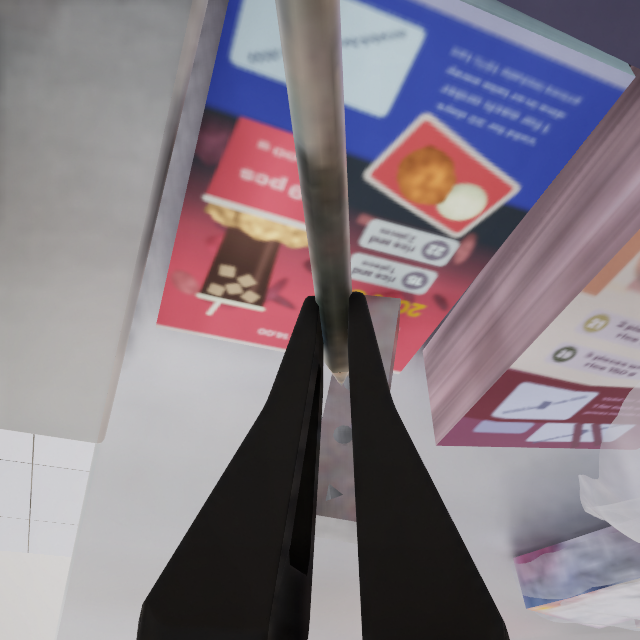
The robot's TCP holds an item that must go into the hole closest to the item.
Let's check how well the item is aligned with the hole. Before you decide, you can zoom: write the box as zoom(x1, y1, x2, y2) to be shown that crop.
zoom(270, 310, 450, 490)
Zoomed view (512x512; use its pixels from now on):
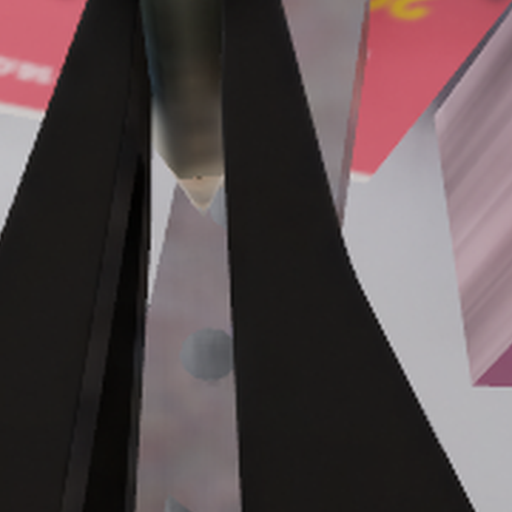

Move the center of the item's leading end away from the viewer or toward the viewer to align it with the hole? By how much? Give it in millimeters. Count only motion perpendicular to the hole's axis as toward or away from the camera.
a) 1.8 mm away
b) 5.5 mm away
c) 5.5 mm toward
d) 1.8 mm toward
c

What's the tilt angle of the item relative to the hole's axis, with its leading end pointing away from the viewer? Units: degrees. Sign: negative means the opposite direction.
6.2

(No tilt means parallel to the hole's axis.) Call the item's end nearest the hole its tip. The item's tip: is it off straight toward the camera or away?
Away, by 6.2°.
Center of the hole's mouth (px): [209, 354]
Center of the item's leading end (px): [204, 217]
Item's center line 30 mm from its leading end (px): [190, 67]
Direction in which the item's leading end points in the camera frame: [0.07, 0.54, 0.84]
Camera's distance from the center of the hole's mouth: 18.8 cm
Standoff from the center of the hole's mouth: 19.2 mm
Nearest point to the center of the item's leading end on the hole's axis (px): [202, 264]
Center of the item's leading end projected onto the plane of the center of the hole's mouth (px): [210, 309]
